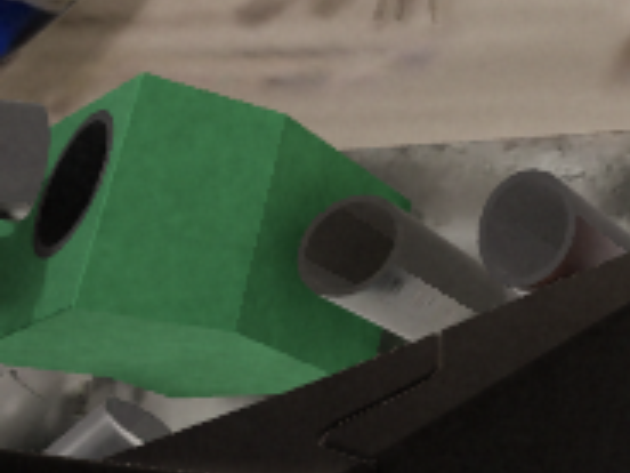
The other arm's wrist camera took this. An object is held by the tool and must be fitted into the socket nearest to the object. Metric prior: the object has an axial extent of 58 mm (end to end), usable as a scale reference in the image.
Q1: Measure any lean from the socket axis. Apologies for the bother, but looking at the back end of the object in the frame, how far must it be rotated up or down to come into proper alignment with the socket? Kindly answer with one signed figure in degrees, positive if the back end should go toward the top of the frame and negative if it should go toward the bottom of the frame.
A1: +11.2°
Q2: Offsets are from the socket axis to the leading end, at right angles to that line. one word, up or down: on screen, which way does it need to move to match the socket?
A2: down
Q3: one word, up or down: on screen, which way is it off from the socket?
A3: up
